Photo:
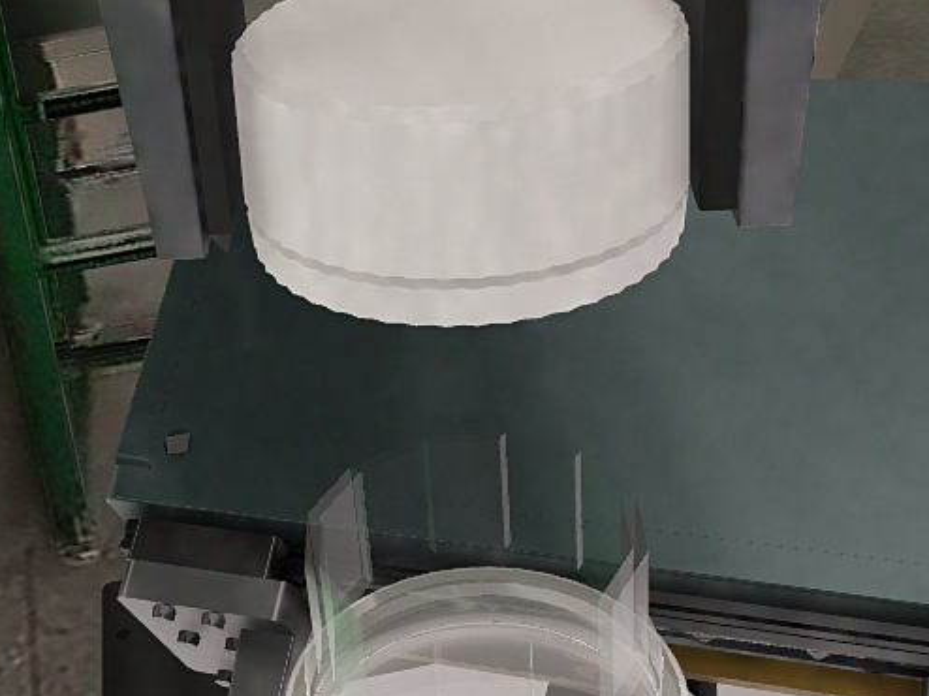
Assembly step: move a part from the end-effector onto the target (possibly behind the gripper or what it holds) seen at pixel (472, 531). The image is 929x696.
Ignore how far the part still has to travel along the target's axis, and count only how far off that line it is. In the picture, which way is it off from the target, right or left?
right

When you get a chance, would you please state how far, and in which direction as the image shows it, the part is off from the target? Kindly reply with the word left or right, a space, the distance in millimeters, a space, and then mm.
right 1 mm

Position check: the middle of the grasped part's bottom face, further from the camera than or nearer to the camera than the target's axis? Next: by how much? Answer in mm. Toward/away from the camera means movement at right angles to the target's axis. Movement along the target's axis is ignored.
6 mm further

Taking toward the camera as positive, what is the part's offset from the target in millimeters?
-6 mm

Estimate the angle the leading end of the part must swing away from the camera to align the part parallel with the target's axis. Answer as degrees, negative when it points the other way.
2
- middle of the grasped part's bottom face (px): [465, 220]
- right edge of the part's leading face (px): [683, 207]
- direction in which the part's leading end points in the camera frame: [0.11, 0.87, 0.48]
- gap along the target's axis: 31 mm
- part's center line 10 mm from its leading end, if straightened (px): [458, 118]
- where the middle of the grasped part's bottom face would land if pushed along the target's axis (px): [481, 494]
